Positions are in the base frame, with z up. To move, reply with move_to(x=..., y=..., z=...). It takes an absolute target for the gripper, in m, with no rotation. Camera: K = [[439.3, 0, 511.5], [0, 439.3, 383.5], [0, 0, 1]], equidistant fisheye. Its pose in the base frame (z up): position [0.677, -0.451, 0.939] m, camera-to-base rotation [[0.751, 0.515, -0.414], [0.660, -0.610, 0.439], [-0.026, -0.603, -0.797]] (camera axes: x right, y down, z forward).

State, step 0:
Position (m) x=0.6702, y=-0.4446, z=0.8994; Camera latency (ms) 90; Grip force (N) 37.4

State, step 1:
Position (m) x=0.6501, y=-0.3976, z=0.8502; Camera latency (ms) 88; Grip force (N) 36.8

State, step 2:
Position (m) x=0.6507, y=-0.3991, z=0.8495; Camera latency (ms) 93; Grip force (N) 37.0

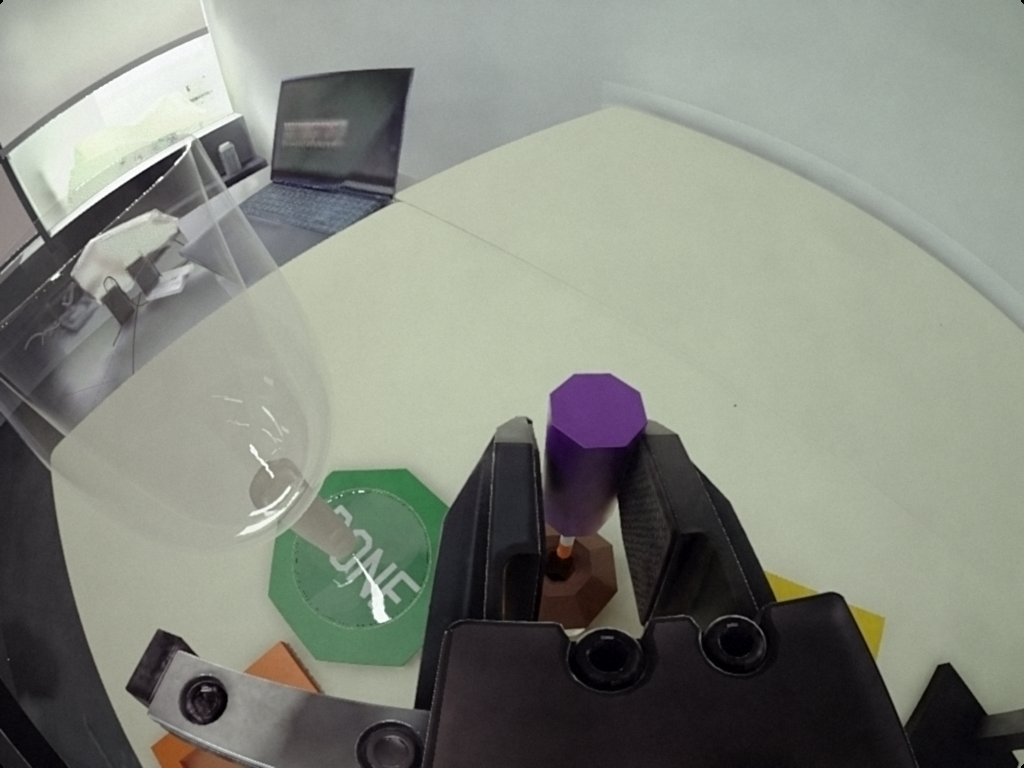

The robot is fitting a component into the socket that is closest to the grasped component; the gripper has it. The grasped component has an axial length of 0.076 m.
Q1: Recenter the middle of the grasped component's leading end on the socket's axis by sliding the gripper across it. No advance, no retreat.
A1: move_to(x=0.6513, y=-0.4013, z=0.8495)
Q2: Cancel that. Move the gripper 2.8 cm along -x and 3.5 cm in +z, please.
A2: move_to(x=0.6227, y=-0.3991, z=0.8845)
